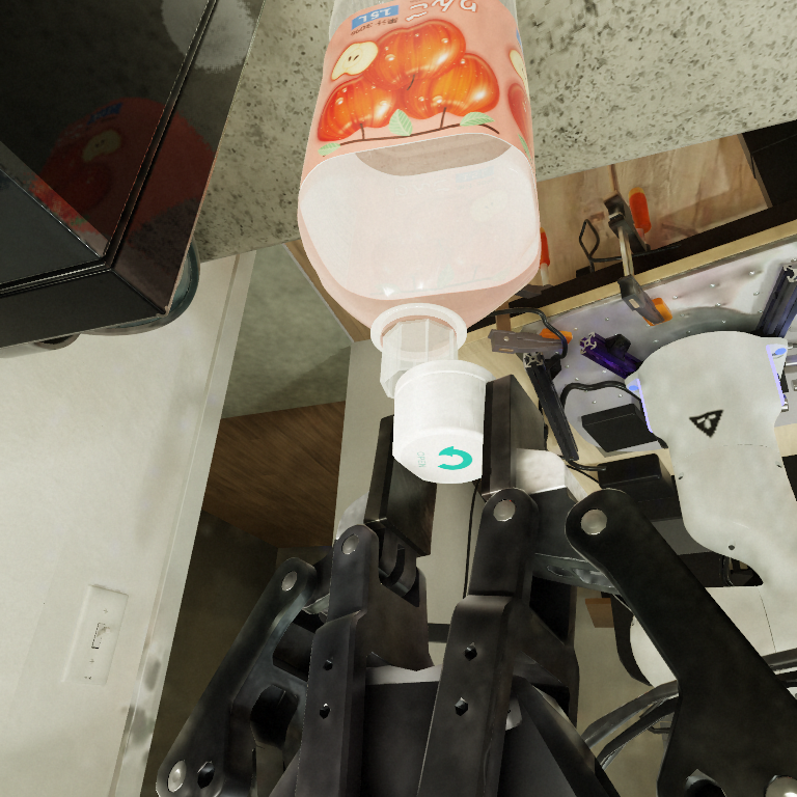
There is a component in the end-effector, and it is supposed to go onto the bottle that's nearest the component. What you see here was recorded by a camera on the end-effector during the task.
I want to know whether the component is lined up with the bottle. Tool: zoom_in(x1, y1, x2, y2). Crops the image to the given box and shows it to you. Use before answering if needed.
zoom_in(330, 300, 590, 560)
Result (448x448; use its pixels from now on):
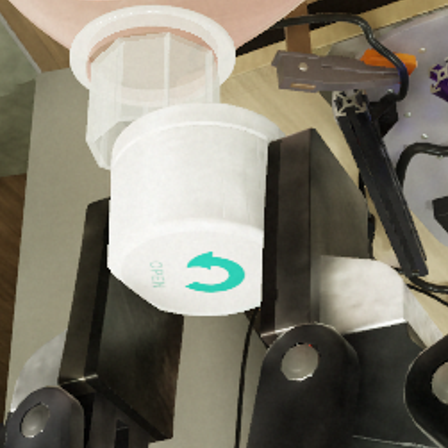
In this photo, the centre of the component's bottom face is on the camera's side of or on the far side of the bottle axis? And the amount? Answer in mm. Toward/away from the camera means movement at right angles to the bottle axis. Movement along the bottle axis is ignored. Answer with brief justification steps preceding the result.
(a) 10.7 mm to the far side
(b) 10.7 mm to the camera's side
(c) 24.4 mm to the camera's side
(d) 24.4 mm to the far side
Leading end at (201,158), bottle at (154,148)
Gap along the axis ≈ 8.1 mm
Pushed straight on, it lands at (201,118)
Its miss has a component of 30.8 px towards the camera
Scale that way ≈ 2.89 px/mm
Offset = 30.8 / 2.89 = 10.7 mm
Answer: b
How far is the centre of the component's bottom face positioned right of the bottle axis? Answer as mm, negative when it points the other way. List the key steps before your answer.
Leading end at (201,158), bottle at (154,148)
Gap along the axis ≈ 8.1 mm
Pushed straight on, it lands at (201,118)
Its miss has a component of 46.4 px right
Scale that way ≈ 5.54 px/mm
Offset = 46.4 / 5.54 = 8.4 mm
Answer: 8.4
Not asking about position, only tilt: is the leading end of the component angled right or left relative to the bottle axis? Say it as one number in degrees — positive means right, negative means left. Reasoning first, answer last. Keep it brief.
Leading end at (201,158)
20 mm back along its center line: (199,258)
If it were straight, that would be at (200,265)
The difference has a component of 1.5 px left
At about 6.25 px/mm, that's 1.5 / 6.25 = 0.2 mm
Its tail end leans asin(0.2 / 20) = 1° that way, so its leading end points right
Answer: 1
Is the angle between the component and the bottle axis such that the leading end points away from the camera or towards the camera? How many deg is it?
7° away
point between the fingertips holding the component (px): (224,196)
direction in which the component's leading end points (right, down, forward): [0.06, -0.80, 0.59]
